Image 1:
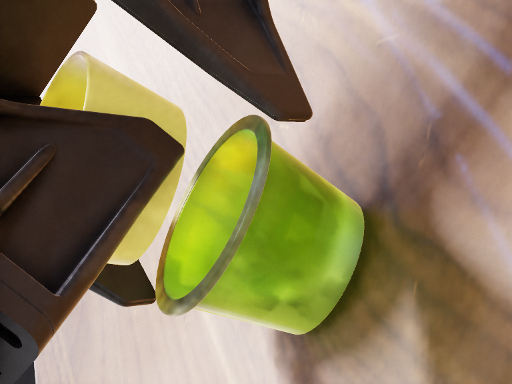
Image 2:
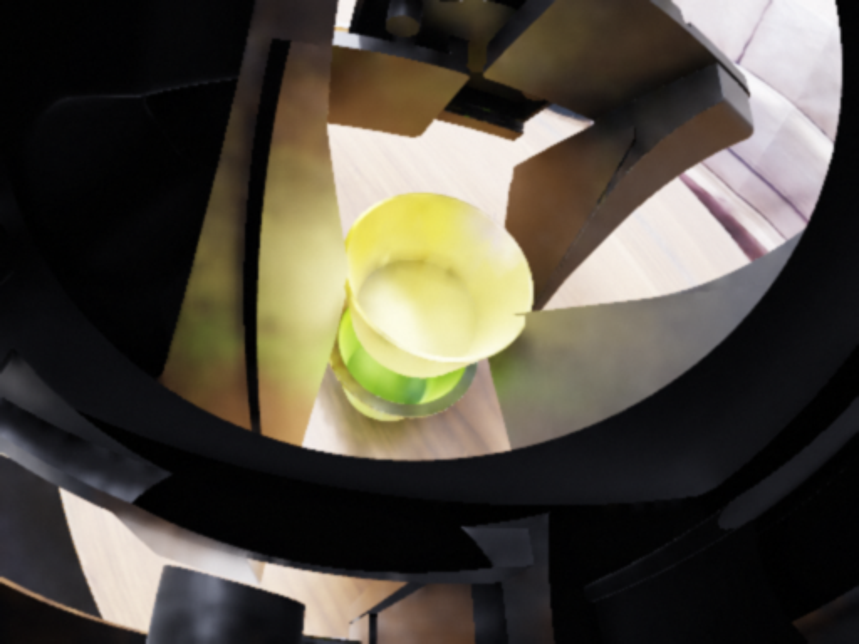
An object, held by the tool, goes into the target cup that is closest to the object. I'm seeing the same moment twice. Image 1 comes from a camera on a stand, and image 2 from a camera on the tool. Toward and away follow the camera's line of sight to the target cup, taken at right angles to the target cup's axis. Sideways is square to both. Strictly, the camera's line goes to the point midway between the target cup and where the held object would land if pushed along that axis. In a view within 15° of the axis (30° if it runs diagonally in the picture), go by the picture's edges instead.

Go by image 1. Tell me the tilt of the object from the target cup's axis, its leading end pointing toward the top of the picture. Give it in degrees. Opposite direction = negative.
6

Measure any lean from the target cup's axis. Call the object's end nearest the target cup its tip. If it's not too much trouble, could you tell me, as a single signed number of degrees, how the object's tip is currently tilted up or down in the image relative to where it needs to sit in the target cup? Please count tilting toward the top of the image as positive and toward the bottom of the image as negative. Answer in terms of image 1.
+6°

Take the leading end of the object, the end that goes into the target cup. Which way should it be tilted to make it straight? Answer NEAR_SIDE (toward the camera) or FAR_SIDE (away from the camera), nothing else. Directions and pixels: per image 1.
NEAR_SIDE

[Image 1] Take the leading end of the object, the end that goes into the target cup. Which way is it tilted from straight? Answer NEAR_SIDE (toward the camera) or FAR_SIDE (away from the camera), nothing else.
FAR_SIDE

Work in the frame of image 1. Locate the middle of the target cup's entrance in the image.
[208, 212]

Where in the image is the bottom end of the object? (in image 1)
[149, 185]

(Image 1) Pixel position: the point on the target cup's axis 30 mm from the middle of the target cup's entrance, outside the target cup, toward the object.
[104, 164]

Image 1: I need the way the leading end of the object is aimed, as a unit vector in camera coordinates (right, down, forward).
[0.87, 0.30, 0.38]

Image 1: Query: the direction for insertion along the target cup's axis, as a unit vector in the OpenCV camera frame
[0.85, 0.41, 0.32]

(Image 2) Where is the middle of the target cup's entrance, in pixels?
[405, 340]

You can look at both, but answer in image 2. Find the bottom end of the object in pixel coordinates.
[417, 313]

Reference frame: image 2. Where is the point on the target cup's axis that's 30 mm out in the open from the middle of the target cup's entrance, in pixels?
[431, 291]

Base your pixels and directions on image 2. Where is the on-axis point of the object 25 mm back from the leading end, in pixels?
[440, 272]

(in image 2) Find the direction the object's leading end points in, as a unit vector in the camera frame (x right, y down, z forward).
[-0.26, 0.42, 0.87]

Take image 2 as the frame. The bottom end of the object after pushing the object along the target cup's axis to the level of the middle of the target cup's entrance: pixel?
[404, 339]

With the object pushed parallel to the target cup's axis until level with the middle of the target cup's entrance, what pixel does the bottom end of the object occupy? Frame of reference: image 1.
[207, 212]

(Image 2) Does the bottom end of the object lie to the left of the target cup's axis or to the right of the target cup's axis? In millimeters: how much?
0 mm
